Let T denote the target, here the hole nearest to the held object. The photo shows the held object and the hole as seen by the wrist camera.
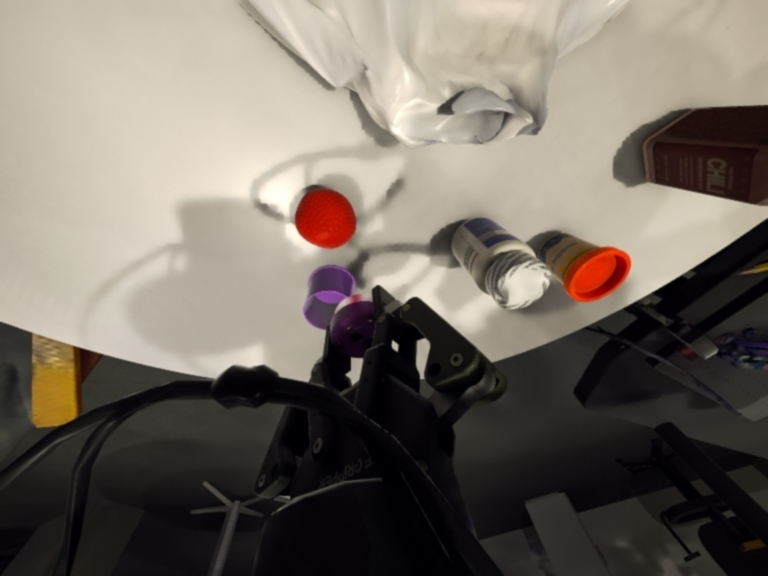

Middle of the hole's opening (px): (329, 311)
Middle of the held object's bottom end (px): (360, 314)
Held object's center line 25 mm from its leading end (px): (363, 338)
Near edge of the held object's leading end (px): (362, 293)
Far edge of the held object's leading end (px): (358, 332)
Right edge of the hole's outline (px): (353, 312)
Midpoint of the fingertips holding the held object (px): (361, 311)
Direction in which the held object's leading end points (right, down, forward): [-0.16, -0.59, 0.79]
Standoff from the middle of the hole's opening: 21.1 mm
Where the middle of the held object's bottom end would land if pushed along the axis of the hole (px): (359, 298)
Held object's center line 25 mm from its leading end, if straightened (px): (361, 336)
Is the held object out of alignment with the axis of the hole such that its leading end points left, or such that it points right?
Left
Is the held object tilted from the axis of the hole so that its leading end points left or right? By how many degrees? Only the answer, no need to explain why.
Left, 4°
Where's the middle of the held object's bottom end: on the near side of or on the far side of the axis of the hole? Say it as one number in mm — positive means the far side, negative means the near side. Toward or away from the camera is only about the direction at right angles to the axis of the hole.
-14.9
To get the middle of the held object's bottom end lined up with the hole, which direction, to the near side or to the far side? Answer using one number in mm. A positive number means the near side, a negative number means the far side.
-14.9
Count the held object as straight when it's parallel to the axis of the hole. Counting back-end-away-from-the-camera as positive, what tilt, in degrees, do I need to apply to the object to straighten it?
-3 degrees
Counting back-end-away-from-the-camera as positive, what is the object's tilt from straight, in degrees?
3 degrees
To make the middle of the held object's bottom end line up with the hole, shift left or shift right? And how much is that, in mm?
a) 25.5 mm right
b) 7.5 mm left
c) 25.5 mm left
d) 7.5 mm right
c
